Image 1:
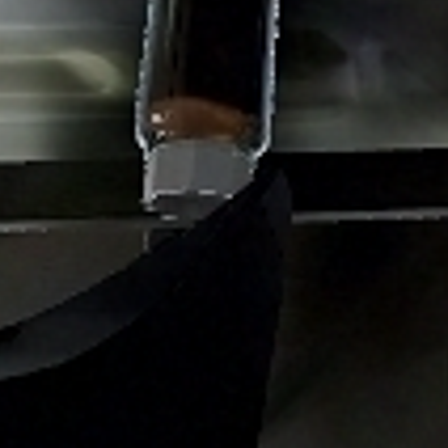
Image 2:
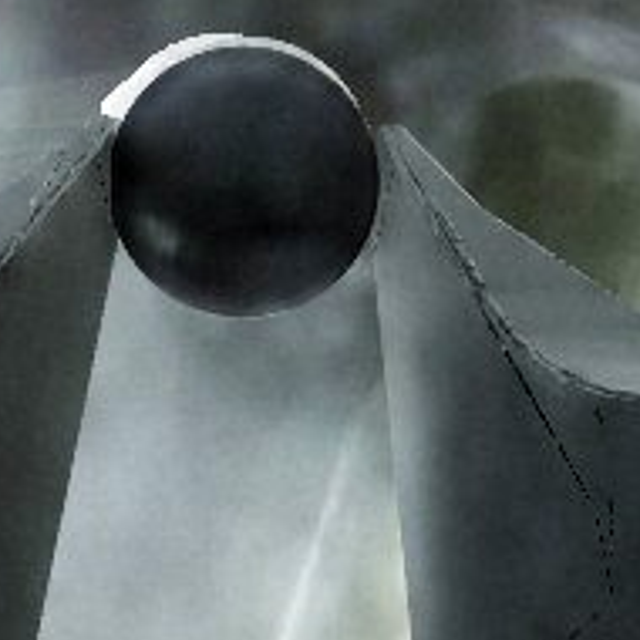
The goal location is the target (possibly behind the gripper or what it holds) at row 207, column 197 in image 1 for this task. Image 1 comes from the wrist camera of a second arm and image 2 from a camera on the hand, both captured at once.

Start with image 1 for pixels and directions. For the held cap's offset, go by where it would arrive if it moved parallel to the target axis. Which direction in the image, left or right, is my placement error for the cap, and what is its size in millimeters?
Right, 4 mm
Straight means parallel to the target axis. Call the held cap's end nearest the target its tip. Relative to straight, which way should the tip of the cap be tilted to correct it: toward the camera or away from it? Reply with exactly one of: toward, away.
away
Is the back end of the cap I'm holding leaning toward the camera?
No.
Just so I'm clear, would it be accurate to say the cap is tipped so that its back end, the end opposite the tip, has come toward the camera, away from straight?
No
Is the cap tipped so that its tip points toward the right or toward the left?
Its tip points toward the right.
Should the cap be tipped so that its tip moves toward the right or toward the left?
Its tip should move toward the left.
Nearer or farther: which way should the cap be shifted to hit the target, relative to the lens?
Nearer
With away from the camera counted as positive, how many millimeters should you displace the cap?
-10 mm
